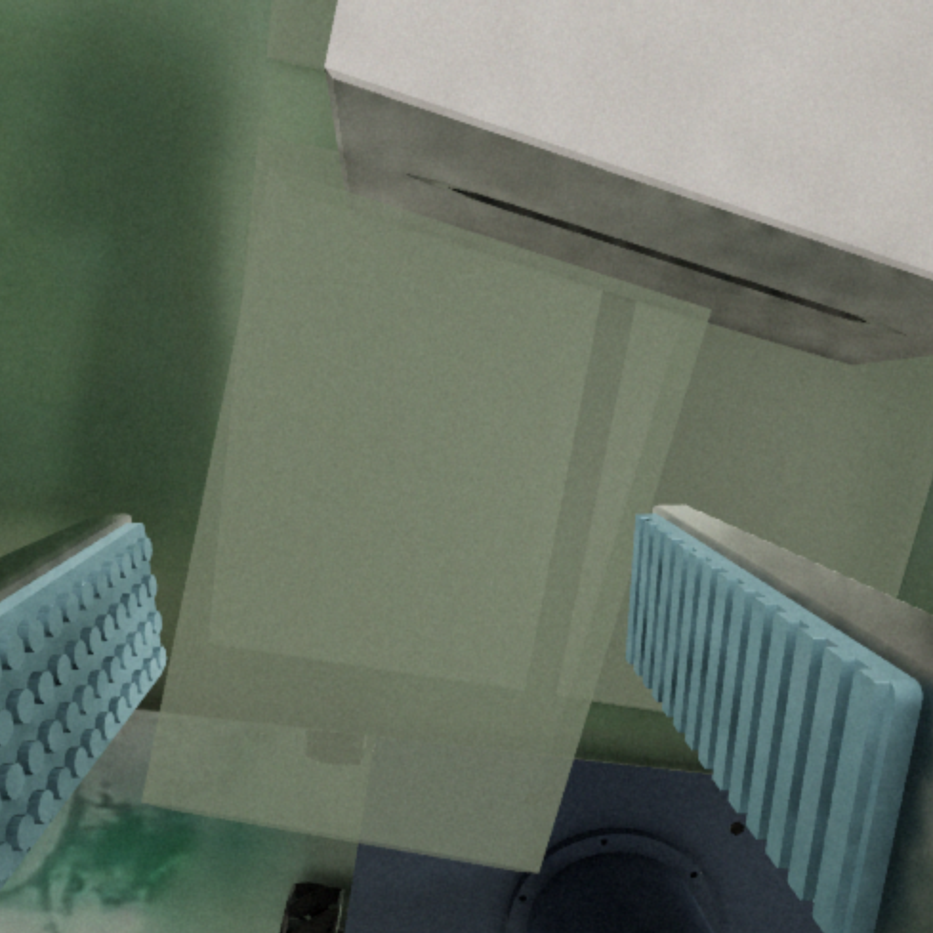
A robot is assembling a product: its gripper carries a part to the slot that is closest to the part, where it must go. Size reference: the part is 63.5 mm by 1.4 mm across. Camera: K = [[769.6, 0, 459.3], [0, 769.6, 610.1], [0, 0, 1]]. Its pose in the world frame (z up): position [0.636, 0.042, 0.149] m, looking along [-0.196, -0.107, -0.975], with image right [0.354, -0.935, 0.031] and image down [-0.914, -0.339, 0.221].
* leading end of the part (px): [502, 241]
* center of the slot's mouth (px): [668, 258]
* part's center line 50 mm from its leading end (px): [412, 590]
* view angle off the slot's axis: 74.9°
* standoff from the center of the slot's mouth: 0.005 m
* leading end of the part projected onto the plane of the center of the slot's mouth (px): [511, 205]
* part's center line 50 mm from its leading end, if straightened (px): [413, 588]

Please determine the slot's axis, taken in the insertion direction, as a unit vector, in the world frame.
[0.99, 0.10, 0.00]

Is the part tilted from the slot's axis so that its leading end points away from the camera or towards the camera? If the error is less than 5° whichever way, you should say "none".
none

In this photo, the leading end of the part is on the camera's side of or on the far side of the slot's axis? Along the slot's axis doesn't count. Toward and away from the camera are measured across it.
camera's side

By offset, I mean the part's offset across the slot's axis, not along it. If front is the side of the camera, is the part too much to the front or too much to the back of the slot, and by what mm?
Too much to the front, 5 mm.

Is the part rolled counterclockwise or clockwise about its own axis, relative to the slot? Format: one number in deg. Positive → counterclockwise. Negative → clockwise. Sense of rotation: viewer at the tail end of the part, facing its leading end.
-1.1

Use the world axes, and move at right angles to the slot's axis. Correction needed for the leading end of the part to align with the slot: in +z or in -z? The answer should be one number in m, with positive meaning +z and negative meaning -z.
-0.003

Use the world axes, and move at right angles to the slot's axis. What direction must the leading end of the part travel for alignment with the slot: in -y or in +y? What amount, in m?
-y, 0.023 m

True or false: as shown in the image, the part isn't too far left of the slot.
False

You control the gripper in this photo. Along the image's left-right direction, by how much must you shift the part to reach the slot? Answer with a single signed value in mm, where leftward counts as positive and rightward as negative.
-23 mm

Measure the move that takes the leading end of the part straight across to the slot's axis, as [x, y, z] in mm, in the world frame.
[2.4, -23.4, -2.6]

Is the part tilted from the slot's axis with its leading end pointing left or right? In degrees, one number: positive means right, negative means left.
-0.2

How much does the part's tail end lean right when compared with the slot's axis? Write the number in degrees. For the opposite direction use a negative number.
0.2
